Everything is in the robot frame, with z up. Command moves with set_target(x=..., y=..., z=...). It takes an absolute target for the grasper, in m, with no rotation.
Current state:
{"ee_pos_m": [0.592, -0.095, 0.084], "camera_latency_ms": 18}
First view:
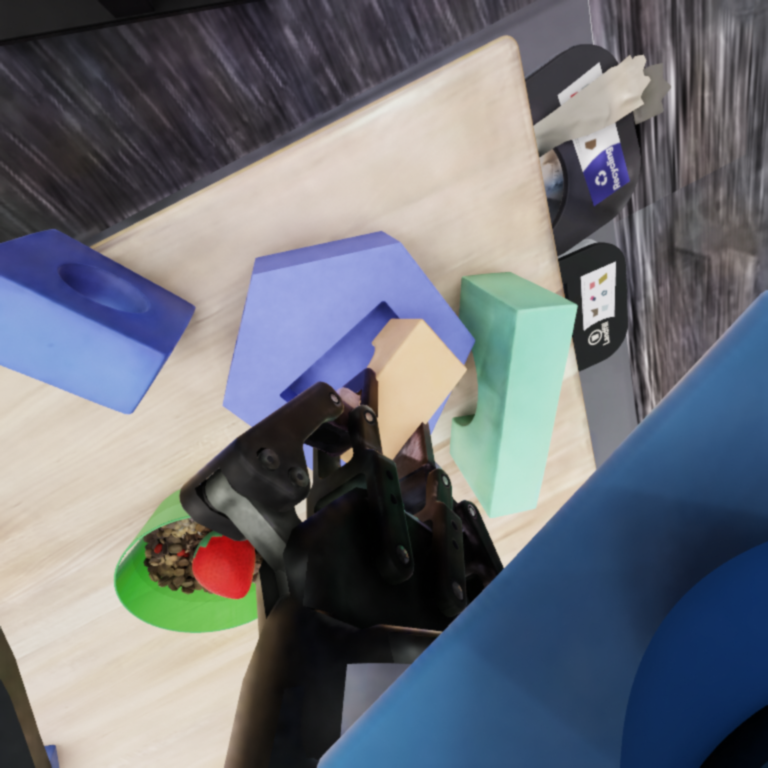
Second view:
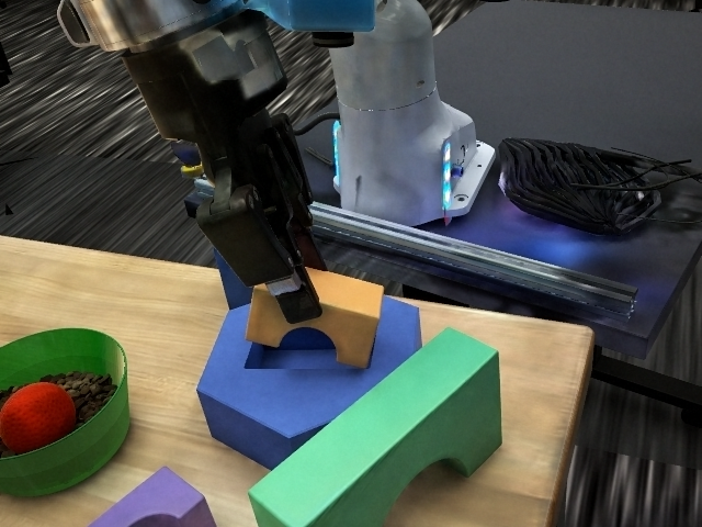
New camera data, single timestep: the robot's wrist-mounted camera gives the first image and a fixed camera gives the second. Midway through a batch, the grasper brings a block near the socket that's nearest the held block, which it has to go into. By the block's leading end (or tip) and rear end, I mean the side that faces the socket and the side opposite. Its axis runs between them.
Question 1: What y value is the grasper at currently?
-0.095

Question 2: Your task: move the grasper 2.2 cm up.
set_target(x=0.592, y=-0.095, z=0.106)
